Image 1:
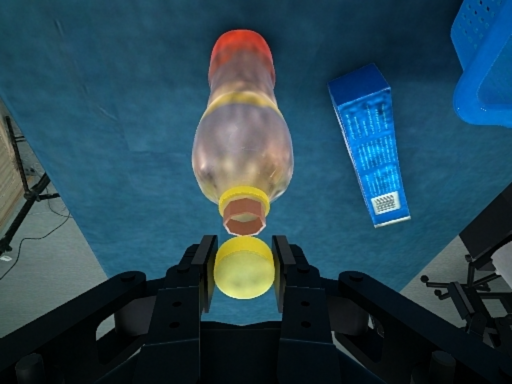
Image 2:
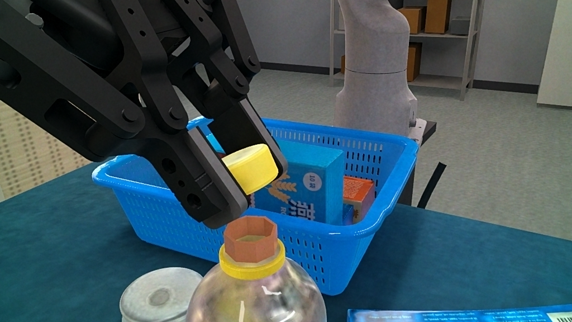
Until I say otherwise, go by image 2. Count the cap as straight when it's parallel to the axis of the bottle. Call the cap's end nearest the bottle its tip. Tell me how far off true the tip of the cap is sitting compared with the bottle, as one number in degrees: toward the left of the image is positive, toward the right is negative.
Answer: -20.0°

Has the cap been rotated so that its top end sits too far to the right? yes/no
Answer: no

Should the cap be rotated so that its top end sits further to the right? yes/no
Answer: yes

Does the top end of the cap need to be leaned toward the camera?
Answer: Yes

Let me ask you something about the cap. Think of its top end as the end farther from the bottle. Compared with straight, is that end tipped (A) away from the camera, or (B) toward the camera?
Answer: A
